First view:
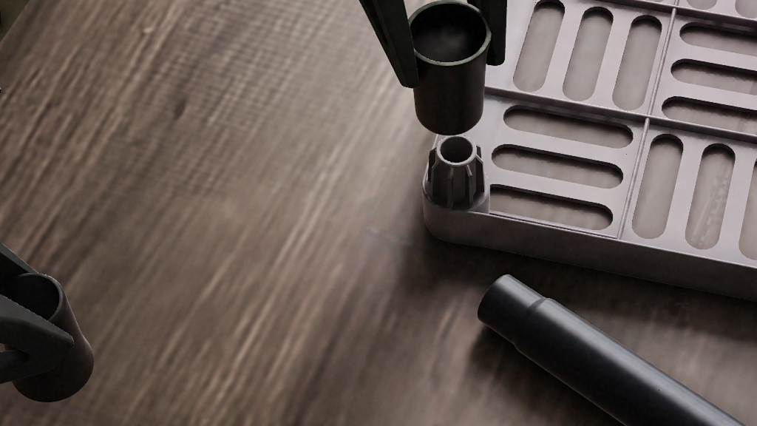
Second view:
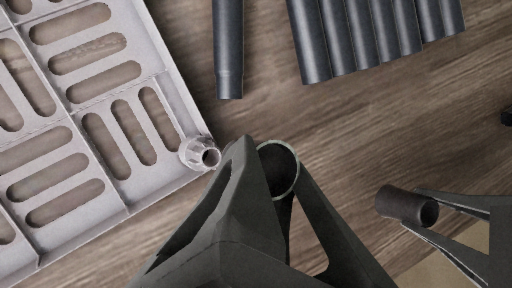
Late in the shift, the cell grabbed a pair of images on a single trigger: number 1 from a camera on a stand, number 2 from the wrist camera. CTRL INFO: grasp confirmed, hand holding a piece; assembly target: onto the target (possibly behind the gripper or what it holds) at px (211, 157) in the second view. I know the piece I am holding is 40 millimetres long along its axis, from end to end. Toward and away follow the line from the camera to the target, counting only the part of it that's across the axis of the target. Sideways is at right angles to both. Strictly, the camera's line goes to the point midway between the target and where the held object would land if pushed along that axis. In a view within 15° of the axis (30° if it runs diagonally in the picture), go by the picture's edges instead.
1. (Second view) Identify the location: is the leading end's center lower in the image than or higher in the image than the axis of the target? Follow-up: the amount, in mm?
higher, 6.1 mm

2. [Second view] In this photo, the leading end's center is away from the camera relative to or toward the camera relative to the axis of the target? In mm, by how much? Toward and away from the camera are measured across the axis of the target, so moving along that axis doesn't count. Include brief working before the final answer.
The second view: leading end at (239, 158), target at (211, 157)
The first view: leading end at (449, 111), target at (456, 149)
Let g be the gap along the axis, d the offset away from the second view's camera, and s the offset downward in the second view
s ≈ -6.1 mm
In the second view it looks 14.3 mm out along the axis: 0.31 g + 0.95 d + 0.04 s = 14.3
In the first view it looks 12.8 mm out along the axis: 0.62 g - 0.32 d + 0.71 s = 12.8
Solving: g = 30.4 mm, d = 5.4 mm
Final answer: away, 5.4 mm

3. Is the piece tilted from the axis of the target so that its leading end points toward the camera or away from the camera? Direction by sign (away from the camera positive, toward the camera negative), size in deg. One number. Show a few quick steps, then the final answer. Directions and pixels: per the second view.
If it were straight, the piece would be seen about 23° from end-on
It's seen about 24° from end-on
Its back end leans 24 - 23 = 1° away from the camera, so its leading end points toward the camera
Final answer: -1
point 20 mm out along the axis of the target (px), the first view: (456, 112)
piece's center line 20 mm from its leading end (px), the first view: (448, 72)
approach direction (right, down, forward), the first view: [0.03, 0.60, 0.80]
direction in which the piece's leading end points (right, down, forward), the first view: [0.04, 0.58, 0.81]
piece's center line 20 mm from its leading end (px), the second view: (255, 164)
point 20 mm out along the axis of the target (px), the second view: (221, 162)
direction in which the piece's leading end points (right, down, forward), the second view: [-0.42, -0.10, 0.90]
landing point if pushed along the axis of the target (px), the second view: (222, 152)
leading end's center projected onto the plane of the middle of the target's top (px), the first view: (449, 166)

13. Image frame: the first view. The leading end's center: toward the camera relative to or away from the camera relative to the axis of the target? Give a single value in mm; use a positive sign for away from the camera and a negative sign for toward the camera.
-7.8
